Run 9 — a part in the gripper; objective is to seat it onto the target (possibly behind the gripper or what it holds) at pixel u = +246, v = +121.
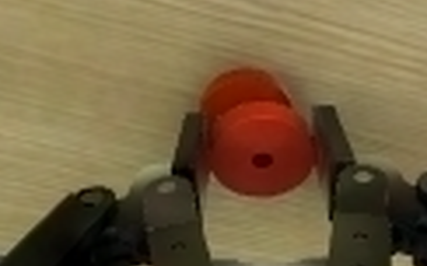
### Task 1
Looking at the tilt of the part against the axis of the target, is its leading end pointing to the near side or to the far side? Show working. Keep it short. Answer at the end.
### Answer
Leading end at [260, 141]
10 mm back along its center line: [262, 161]
If it were straight, that would be at [263, 157]
The difference has a component of 3.8 px to the far side
At about 2.52 px/mm, that's 3.8 / 2.52 = 1.5 mm
Its rear end leans asin(1.5 / 10) = 9° that way, so its leading end points to the near side
Answer: near side
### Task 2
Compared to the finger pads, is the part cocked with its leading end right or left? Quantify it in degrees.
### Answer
Can't tell exactly from this view: probably between 19° left and 11° right. I'd look again from closer, or from another side.
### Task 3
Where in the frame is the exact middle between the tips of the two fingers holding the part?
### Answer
[260, 129]
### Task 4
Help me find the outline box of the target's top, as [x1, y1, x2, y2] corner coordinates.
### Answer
[198, 77, 293, 162]
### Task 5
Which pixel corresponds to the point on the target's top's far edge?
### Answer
[254, 161]
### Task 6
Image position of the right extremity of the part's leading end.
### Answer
[312, 135]
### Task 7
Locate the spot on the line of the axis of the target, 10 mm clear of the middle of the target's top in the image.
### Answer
[249, 134]
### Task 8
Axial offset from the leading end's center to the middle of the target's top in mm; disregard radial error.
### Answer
Unclear from this far: roughly 8 to 30 mm. A closer look would settle it.
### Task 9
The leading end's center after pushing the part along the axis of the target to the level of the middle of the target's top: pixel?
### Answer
[256, 120]
